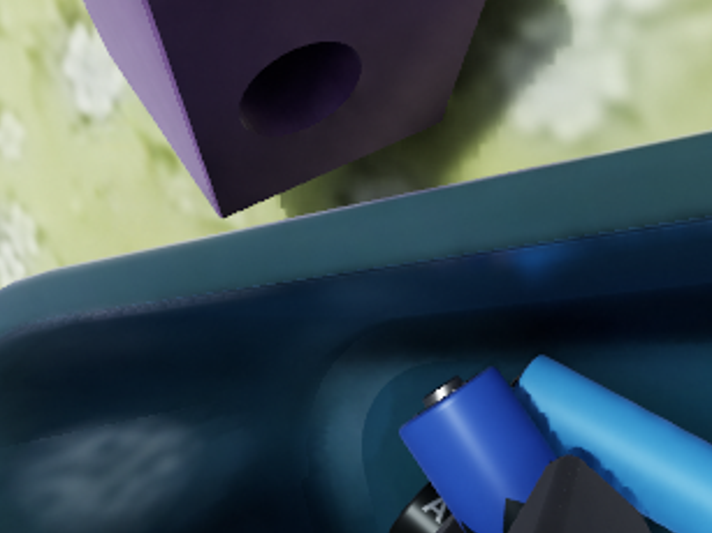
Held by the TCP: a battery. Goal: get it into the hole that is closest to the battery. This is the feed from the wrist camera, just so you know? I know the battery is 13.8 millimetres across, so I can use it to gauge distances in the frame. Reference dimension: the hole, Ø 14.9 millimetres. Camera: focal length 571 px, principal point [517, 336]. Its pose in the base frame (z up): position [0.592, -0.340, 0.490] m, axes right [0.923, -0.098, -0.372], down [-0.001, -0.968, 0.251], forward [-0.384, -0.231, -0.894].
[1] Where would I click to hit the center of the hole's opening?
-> [303, 92]

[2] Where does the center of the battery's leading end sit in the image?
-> [439, 386]

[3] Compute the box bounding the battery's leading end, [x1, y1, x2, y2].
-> [394, 356, 483, 416]

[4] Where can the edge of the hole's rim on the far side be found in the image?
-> [319, 121]

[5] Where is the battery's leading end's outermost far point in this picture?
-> [441, 385]

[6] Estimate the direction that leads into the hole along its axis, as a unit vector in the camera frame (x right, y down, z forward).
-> [-0.56, -0.83, 0.00]

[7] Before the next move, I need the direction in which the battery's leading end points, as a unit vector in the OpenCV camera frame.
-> [-0.56, -0.83, 0.01]

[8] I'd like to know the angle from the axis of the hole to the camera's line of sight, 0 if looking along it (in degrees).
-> 61

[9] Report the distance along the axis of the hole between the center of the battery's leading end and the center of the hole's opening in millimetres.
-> 35.8 mm

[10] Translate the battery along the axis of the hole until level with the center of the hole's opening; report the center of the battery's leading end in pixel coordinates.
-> [271, 137]

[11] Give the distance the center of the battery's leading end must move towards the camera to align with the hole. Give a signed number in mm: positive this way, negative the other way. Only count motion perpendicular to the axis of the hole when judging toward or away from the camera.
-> 4.8

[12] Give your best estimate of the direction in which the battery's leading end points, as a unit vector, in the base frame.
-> [-0.52, 0.86, -0.01]

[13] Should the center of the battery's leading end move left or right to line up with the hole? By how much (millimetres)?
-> 5.9 mm right

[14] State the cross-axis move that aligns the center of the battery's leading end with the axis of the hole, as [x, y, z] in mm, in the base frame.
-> [6.5, 3.9, 0.8]

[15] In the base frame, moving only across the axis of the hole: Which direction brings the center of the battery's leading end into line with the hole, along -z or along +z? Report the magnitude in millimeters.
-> 0.8 mm +z

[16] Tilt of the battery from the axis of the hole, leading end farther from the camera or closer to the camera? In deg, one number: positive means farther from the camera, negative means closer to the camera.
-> 0

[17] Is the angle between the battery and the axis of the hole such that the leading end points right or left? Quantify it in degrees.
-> 0 degrees

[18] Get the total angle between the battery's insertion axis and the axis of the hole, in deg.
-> 0
